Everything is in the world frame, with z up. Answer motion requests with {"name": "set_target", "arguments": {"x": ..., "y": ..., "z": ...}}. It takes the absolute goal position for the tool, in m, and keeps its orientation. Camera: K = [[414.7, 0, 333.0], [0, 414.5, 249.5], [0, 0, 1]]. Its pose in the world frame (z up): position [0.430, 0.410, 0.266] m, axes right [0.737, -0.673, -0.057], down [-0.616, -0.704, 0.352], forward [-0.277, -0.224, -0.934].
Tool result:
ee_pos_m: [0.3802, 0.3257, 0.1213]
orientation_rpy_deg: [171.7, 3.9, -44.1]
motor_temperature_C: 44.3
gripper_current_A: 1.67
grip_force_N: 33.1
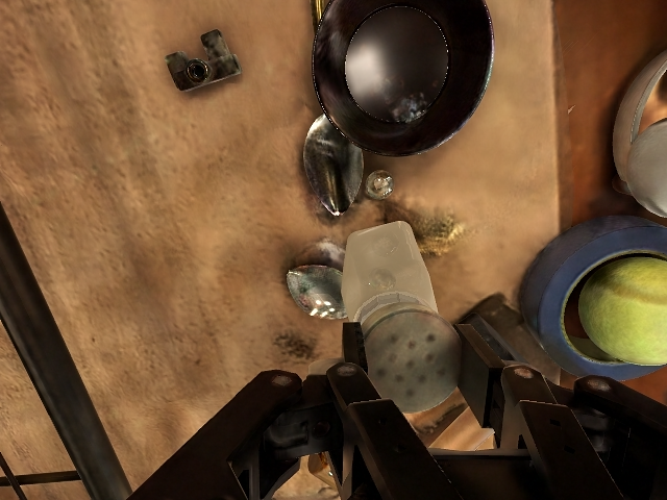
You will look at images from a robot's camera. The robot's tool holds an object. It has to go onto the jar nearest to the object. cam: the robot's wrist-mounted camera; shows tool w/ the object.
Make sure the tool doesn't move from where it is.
{"name": "set_target", "arguments": {"x": 0.3802, "y": 0.3257, "z": 0.1213}}
